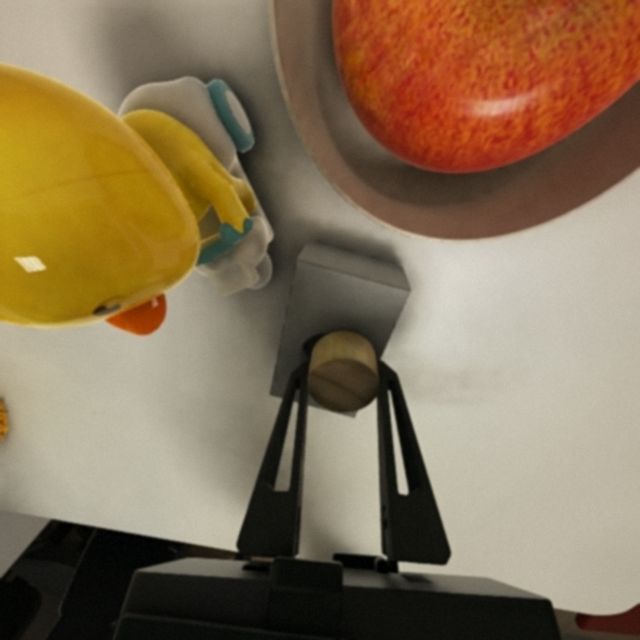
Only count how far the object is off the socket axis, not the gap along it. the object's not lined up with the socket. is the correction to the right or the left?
to the left

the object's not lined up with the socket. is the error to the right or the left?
to the right

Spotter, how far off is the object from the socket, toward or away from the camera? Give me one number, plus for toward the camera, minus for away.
+6.8 mm

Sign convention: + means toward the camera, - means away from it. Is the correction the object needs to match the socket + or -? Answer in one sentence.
The correction is -.

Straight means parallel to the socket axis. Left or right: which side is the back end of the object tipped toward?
Right

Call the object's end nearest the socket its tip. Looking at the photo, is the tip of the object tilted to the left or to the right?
To the left.

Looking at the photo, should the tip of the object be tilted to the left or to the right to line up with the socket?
To the right.
